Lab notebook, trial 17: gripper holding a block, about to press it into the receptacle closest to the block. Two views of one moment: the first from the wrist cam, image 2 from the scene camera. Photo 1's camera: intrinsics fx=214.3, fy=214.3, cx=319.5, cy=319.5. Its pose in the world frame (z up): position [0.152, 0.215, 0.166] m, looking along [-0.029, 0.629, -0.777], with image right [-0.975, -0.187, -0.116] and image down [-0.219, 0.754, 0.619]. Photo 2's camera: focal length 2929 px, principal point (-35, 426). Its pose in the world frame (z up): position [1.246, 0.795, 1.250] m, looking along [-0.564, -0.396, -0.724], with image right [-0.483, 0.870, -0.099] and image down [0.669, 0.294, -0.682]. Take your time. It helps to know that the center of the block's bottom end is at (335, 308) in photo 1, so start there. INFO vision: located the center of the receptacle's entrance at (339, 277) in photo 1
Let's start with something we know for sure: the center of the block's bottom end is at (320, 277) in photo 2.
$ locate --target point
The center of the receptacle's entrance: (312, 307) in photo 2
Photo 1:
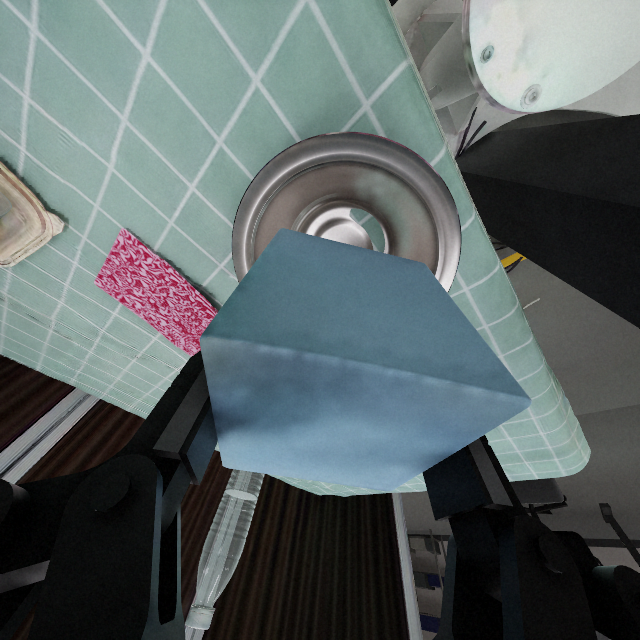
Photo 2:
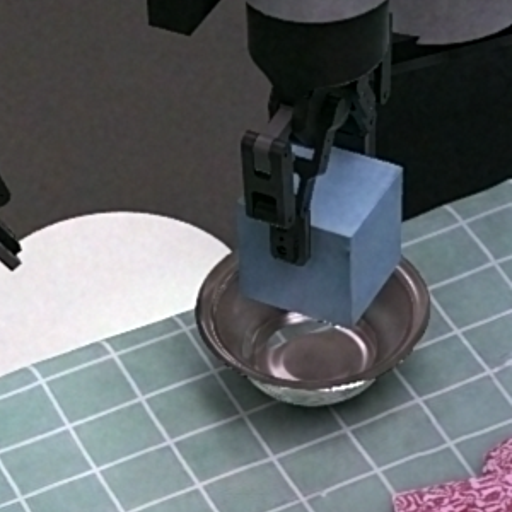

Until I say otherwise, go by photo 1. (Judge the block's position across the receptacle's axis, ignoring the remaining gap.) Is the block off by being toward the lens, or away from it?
Away from the lens, 5.6 mm.

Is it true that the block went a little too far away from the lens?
Yes

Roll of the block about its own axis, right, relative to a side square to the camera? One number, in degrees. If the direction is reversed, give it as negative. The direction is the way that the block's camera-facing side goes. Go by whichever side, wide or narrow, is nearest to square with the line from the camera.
14

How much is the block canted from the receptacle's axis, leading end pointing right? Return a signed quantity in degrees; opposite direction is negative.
-3
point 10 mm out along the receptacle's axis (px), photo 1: (338, 285)
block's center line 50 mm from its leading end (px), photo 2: (320, 210)
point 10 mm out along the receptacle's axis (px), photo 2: (311, 294)
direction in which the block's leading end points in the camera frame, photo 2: [0.08, 0.72, 0.69]
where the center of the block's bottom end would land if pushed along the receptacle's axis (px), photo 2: (321, 309)
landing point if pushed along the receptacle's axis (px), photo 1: (337, 285)

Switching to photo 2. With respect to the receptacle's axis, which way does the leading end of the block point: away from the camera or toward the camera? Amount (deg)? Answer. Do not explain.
toward, 3 degrees

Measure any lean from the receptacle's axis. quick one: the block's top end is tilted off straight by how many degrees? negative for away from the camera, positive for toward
-3°
